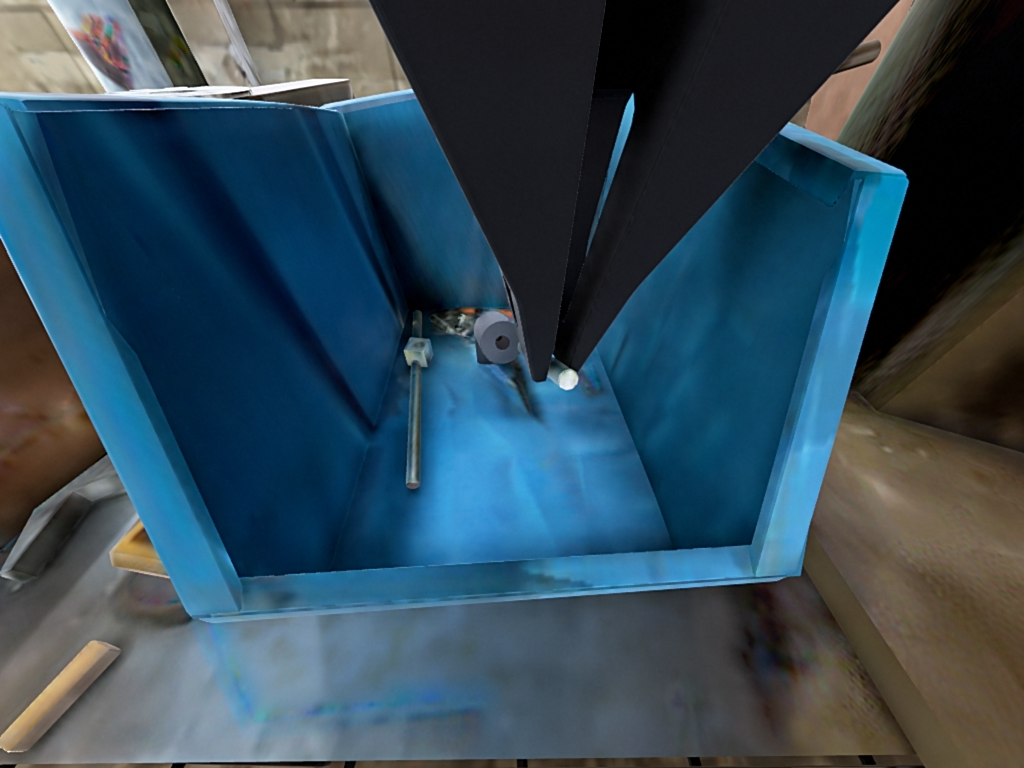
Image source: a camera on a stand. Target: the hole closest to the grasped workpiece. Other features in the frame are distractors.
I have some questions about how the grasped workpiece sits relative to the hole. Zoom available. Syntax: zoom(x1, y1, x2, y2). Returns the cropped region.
zoom(460, 290, 560, 390)
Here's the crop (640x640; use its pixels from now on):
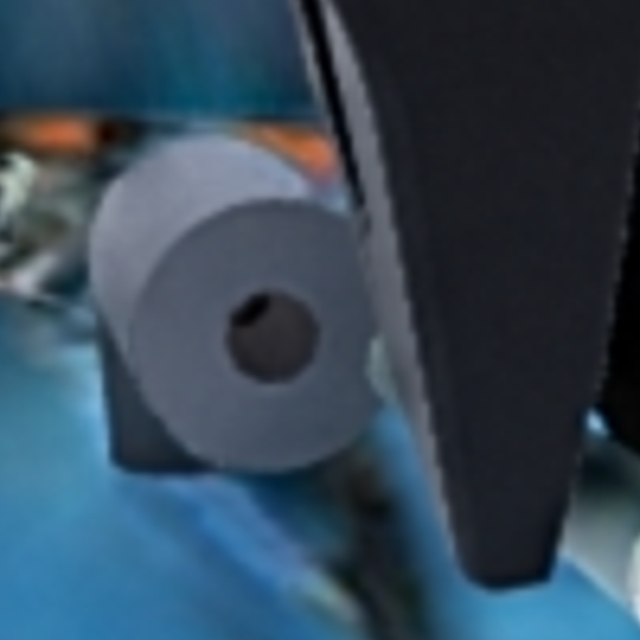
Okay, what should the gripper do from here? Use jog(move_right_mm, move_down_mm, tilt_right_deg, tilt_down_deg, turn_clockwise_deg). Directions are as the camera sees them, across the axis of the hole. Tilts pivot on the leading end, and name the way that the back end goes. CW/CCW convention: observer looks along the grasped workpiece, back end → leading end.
jog(-4.6, 2.7, 1, 4, 0)
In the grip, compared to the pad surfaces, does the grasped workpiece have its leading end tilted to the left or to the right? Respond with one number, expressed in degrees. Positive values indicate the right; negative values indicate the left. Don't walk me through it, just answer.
-3
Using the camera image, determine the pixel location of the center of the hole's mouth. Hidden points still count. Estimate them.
(272, 337)
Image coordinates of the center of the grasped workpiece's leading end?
(409, 361)
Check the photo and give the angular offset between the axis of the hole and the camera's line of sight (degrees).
17
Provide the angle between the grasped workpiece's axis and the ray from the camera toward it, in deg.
16
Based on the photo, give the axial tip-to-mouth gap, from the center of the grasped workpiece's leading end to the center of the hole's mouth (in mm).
19
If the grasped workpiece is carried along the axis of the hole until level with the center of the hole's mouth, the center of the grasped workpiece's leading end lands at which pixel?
(341, 294)
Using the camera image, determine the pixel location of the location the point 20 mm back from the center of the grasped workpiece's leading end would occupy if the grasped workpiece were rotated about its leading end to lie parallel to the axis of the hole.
(506, 456)
